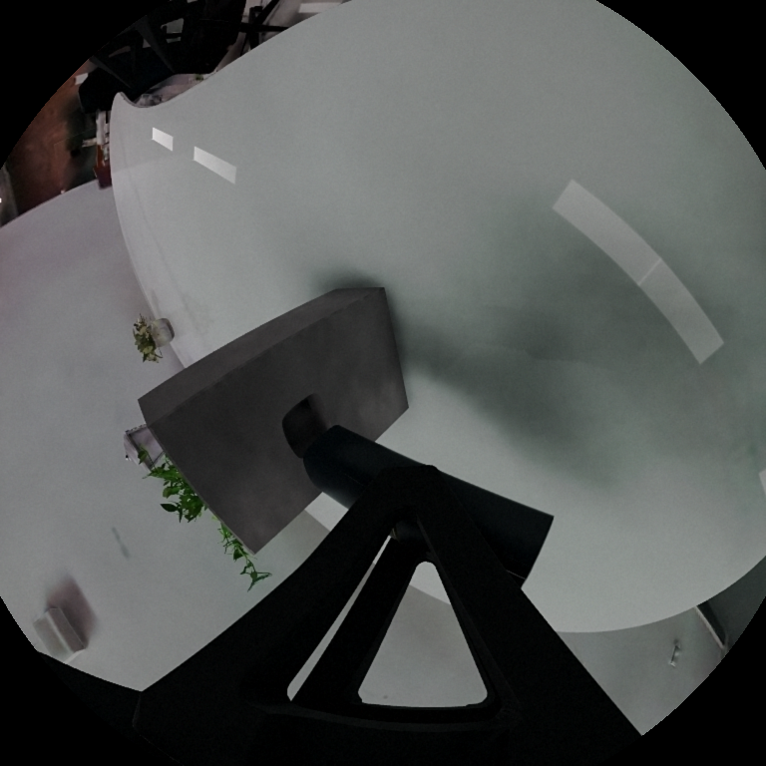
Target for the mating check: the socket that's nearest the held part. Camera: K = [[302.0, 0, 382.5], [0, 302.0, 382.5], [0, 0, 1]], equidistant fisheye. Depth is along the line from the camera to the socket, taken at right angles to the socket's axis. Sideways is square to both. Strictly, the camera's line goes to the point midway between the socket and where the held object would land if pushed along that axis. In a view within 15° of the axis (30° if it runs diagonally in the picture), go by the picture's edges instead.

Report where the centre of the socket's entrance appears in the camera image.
(308, 427)
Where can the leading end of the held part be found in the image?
(327, 458)
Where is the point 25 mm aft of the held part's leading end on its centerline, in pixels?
(383, 490)
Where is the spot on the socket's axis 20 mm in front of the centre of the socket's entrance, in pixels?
(345, 445)
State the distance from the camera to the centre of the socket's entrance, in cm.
11.3 cm
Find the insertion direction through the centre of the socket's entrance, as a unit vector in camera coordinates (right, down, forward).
[-0.77, -0.18, 0.61]
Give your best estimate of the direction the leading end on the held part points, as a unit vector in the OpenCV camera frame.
[-0.76, -0.23, 0.61]
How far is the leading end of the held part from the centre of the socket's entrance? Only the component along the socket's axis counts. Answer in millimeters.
13 mm
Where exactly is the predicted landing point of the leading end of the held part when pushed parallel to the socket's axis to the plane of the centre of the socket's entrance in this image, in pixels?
(305, 446)
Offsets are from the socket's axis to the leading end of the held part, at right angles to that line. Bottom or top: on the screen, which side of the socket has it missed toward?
bottom
